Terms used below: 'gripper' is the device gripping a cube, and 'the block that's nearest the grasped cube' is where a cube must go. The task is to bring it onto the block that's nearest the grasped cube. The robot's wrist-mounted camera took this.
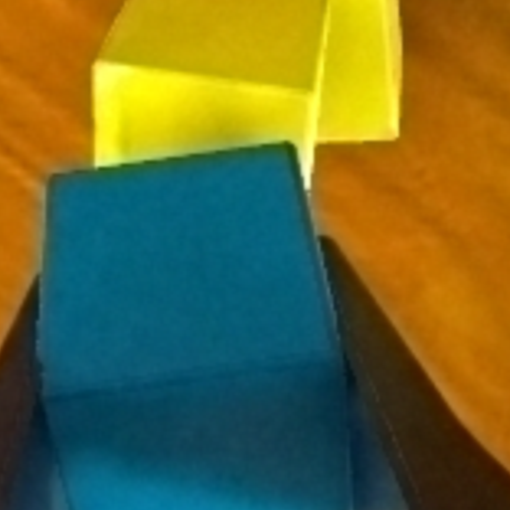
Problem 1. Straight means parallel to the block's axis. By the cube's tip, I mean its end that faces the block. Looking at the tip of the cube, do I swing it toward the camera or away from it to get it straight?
Away

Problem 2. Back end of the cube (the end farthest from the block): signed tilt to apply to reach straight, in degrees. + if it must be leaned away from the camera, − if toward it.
-5°

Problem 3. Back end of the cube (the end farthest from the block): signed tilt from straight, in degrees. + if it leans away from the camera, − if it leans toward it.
5°

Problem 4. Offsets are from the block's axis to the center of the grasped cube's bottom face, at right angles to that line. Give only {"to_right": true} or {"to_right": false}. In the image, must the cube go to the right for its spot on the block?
{"to_right": false}

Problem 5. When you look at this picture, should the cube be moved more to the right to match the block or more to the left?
left

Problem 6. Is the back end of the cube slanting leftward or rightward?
It slants rightward.

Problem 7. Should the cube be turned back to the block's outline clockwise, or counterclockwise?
clockwise

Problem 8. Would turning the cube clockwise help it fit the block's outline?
Yes.
